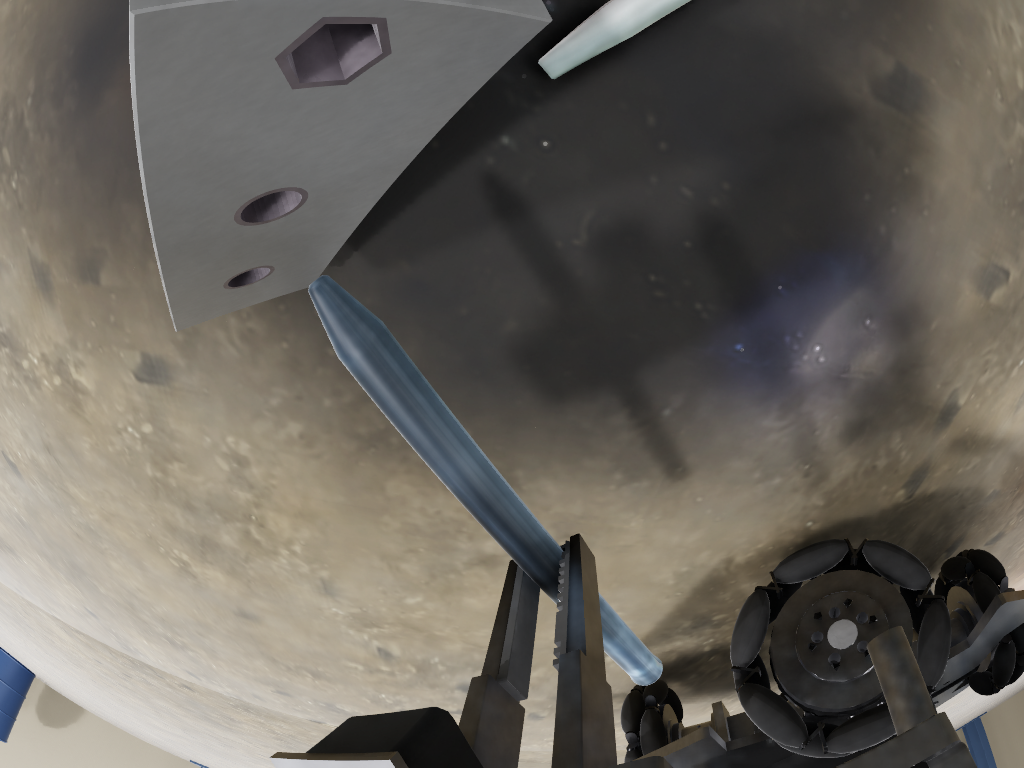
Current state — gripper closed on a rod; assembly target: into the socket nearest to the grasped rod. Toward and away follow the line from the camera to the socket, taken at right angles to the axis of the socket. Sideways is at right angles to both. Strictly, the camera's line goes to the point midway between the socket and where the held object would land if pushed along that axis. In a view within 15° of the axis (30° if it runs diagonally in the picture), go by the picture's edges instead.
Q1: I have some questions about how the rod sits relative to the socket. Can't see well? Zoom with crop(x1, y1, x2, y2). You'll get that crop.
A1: crop(160, 120, 480, 440)
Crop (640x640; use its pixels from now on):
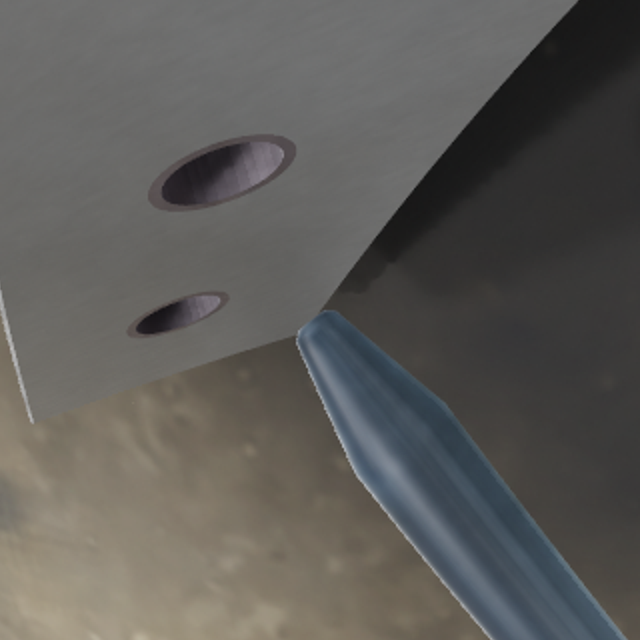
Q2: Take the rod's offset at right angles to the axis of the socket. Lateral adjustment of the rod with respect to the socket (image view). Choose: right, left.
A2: Left
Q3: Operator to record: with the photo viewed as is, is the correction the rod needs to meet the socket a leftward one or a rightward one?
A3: Leftward
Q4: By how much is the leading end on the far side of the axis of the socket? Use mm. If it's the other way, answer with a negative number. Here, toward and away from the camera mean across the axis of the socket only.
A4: 4.0
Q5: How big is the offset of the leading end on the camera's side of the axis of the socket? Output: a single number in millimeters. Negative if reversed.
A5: -4.0
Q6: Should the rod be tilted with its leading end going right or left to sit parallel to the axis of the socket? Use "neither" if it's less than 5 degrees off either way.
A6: right
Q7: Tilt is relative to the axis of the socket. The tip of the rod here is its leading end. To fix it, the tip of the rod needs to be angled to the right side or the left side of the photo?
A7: It needs to be angled to the right side.
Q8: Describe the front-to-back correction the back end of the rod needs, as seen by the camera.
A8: Leaning toward the camera
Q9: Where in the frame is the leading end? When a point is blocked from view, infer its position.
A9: [311, 320]
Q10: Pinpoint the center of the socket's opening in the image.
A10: [222, 174]
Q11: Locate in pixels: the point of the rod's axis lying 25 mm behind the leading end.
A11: [427, 472]
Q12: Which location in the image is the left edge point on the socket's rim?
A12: [162, 197]
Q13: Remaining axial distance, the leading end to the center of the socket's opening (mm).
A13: 21.4 mm
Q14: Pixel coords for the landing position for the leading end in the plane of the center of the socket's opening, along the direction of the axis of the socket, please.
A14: [264, 171]
